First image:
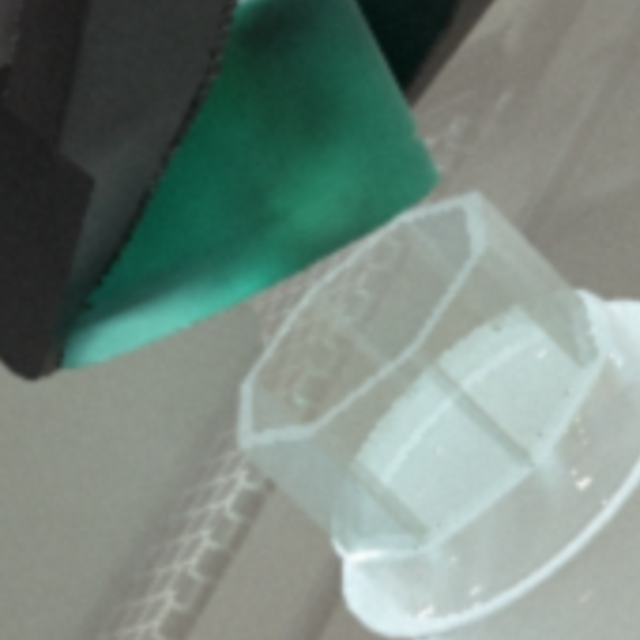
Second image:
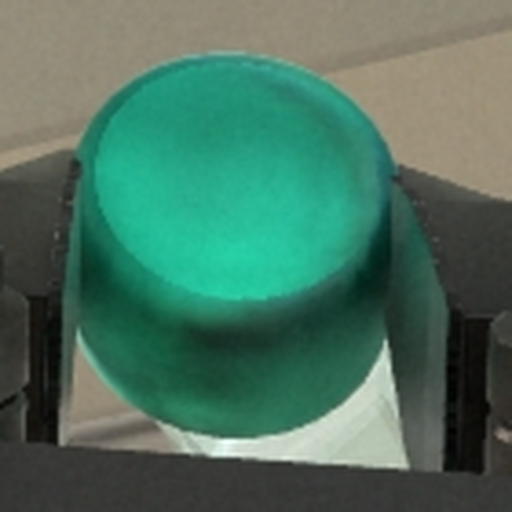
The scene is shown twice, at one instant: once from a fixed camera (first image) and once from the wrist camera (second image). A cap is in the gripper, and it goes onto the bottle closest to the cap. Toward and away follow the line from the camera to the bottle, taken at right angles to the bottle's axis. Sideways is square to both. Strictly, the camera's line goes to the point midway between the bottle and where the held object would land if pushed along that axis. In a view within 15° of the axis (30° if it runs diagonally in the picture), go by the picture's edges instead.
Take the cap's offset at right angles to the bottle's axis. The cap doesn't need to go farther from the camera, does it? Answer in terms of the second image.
No, it doesn't.
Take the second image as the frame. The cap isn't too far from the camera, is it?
Yes, it is.
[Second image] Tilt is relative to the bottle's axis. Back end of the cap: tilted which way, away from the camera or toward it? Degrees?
Toward the camera, 11°
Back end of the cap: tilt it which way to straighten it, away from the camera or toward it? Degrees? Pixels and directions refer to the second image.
Away from the camera, 11°
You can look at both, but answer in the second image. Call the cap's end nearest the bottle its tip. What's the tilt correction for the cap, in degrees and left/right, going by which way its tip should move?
19° right
